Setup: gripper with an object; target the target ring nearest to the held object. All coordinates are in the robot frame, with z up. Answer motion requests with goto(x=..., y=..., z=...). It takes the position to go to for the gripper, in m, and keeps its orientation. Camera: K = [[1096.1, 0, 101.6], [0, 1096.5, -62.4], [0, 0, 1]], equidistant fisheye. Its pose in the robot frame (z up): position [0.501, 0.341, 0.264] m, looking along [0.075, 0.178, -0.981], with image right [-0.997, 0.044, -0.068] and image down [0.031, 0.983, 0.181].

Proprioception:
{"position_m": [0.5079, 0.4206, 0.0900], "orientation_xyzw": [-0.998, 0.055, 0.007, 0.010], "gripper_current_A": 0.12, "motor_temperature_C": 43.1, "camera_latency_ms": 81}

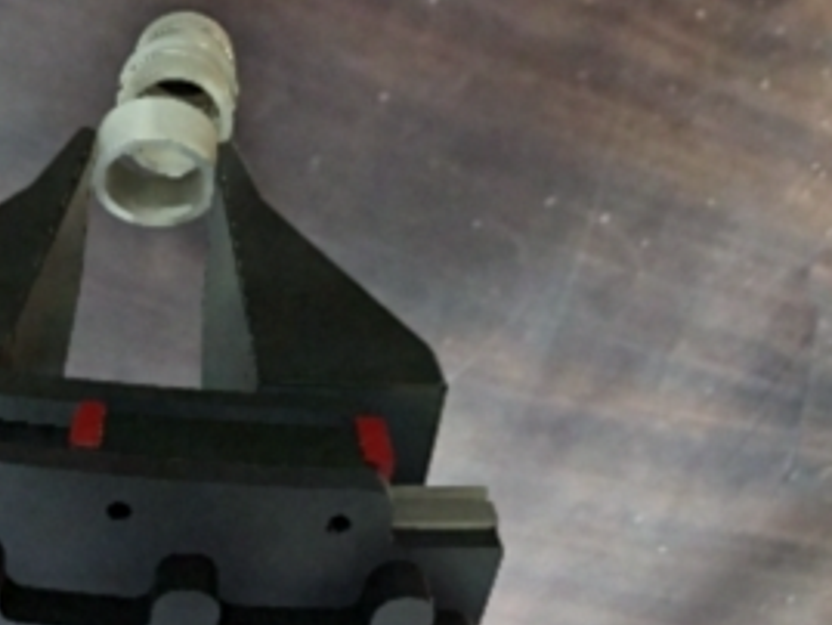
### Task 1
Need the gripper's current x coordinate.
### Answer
0.5079 m
